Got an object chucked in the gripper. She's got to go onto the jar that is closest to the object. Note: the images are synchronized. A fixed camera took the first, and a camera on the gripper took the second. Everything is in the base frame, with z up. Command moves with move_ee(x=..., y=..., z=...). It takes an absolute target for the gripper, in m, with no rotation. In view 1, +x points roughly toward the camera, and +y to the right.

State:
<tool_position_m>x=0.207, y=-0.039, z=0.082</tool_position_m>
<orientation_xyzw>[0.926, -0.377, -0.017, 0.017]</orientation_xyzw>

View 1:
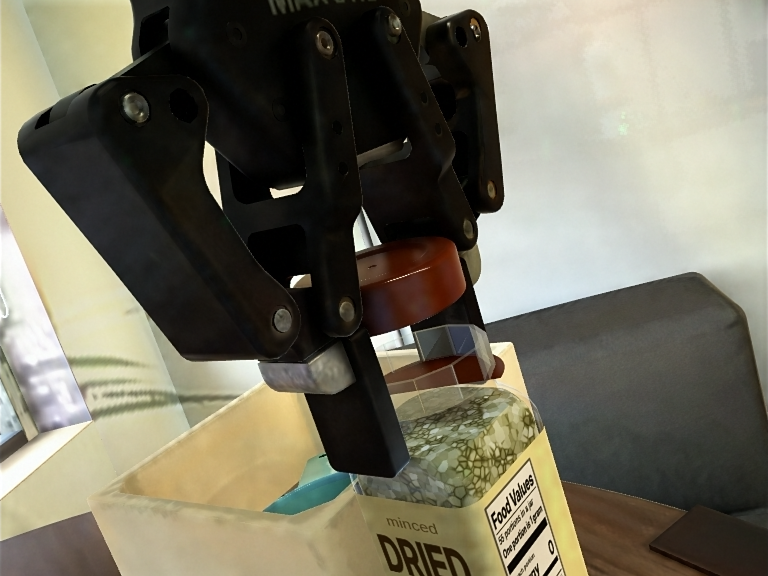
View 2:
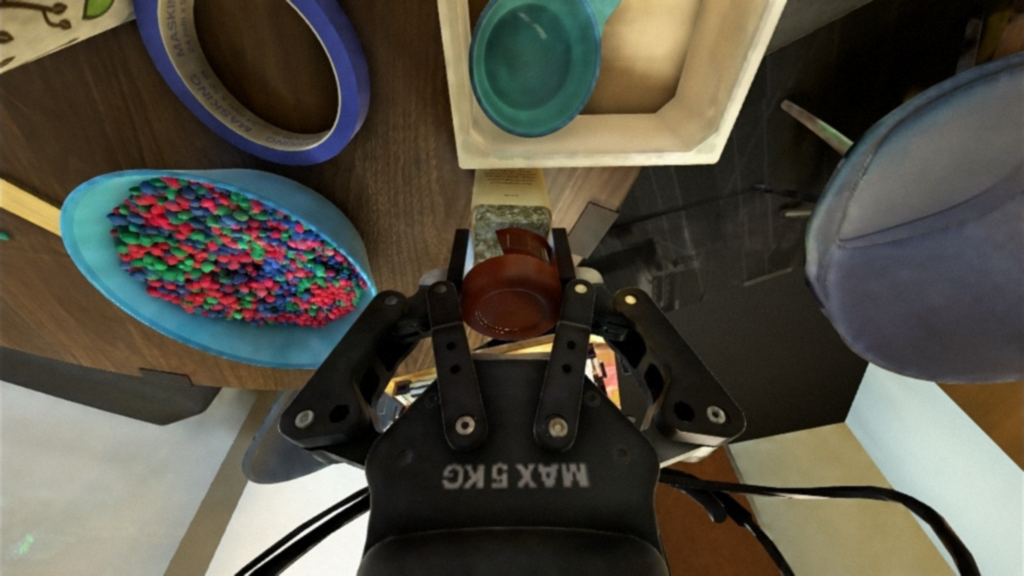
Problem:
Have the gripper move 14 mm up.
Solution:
move_ee(x=0.207, y=-0.039, z=0.096)
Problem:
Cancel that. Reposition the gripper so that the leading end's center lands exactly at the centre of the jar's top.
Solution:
move_ee(x=0.210, y=-0.036, z=0.068)
